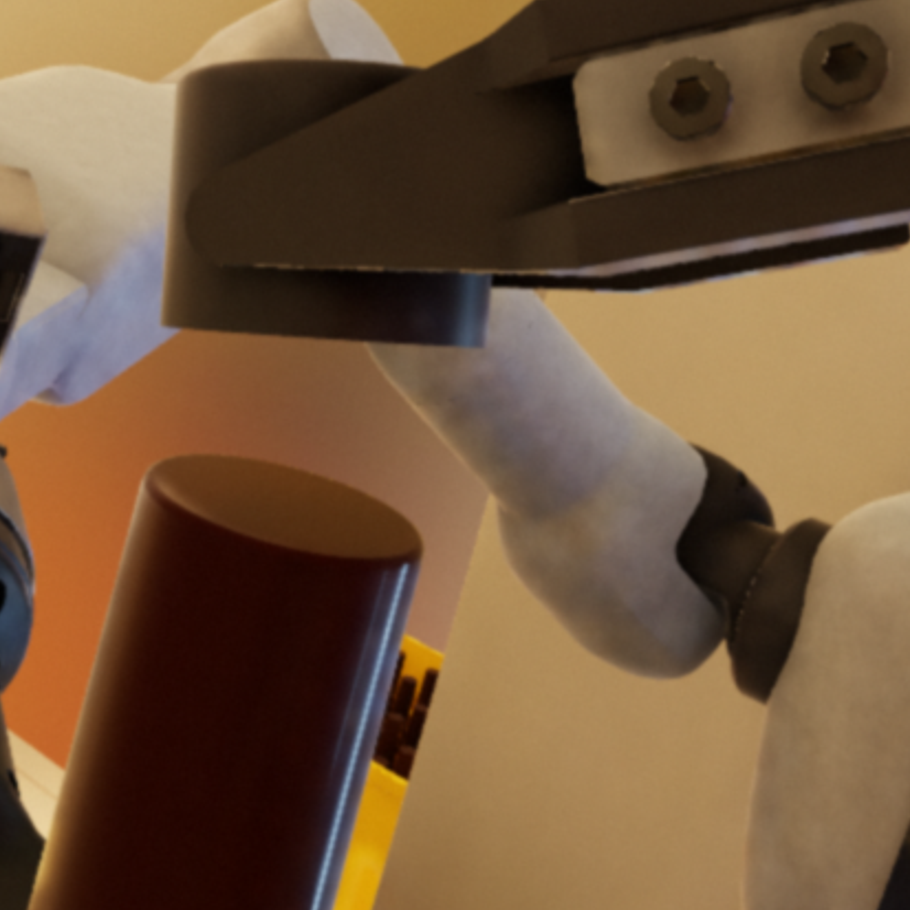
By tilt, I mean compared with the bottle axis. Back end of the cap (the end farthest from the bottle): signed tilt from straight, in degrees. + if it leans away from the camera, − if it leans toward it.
9.4°
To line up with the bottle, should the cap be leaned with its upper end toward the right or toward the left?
Its upper end should be leaned toward the right.
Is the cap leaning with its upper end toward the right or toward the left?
Its upper end is leaning toward the left.
